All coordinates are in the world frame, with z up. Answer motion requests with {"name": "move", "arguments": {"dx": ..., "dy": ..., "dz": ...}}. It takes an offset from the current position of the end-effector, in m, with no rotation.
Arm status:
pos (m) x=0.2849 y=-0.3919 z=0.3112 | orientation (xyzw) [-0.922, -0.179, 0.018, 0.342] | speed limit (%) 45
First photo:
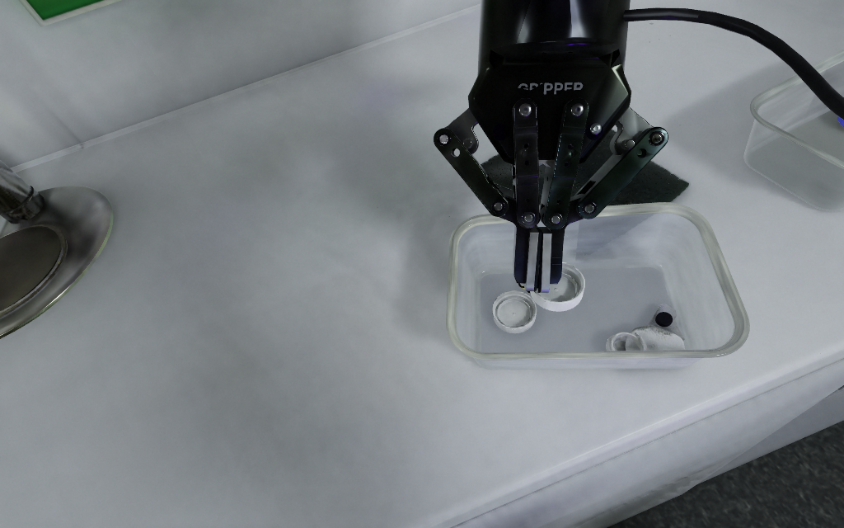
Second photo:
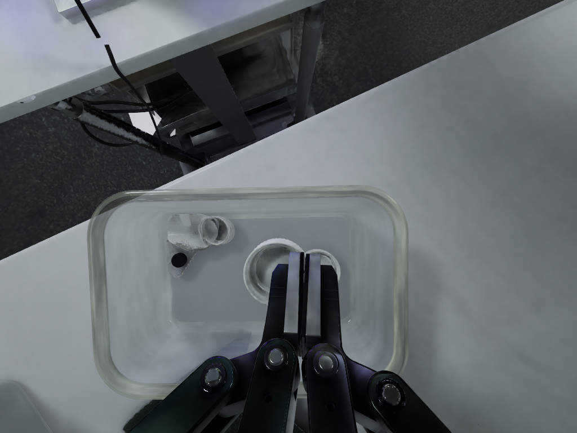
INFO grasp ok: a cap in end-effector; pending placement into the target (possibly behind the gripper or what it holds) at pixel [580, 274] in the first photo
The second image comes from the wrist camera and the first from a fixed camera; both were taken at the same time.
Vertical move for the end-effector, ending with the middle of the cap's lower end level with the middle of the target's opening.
{"name": "move", "arguments": {"dx": 0.0000, "dy": 0.0000, "dz": -0.0065}}
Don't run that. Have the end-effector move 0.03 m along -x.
{"name": "move", "arguments": {"dx": -0.0300, "dy": 0.0000, "dz": 0.0000}}
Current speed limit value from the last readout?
45%
